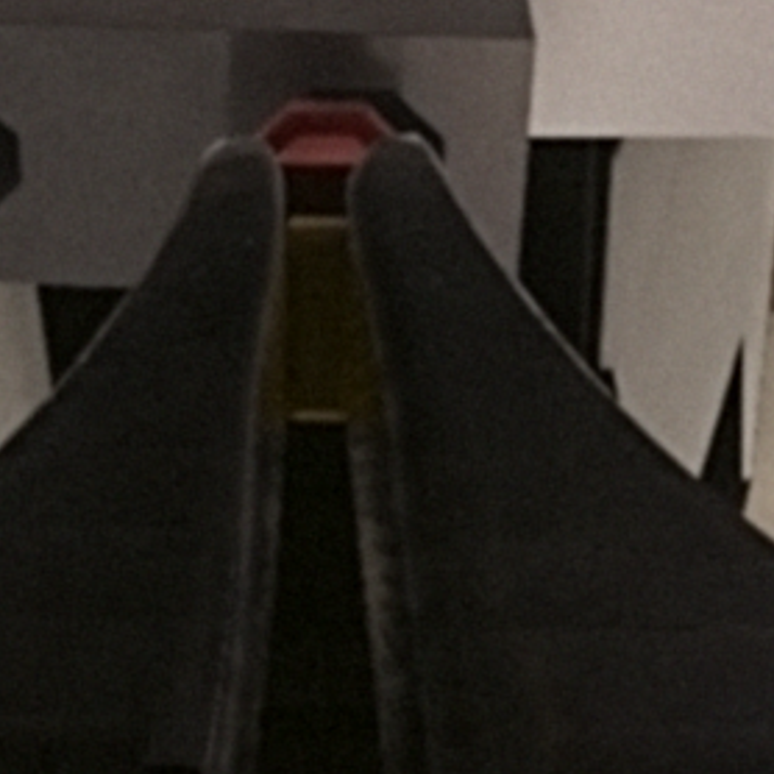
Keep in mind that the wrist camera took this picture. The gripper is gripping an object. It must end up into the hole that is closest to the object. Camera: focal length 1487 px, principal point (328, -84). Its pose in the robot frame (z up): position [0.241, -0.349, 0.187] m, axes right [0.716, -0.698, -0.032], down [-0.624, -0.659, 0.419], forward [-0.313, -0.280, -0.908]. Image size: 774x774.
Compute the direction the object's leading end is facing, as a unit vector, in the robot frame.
[-0.30, -0.28, -0.91]
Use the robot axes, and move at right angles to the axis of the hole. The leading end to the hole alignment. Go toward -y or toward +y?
-y
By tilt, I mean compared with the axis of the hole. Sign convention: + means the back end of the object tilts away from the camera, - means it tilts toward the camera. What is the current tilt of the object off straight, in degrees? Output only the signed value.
-24.1
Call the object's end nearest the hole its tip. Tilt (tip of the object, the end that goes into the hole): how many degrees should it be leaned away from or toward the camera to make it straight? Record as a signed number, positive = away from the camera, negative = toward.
-24.1°
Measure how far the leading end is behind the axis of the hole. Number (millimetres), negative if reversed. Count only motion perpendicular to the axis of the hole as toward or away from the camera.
-2.1
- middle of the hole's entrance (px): (350, 169)
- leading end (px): (327, 184)
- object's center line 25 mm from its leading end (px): (323, 236)
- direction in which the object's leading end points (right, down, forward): [0.01, -0.01, 1.00]
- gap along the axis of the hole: 6.3 mm
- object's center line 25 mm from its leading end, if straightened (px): (318, 338)
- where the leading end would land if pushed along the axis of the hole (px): (328, 153)
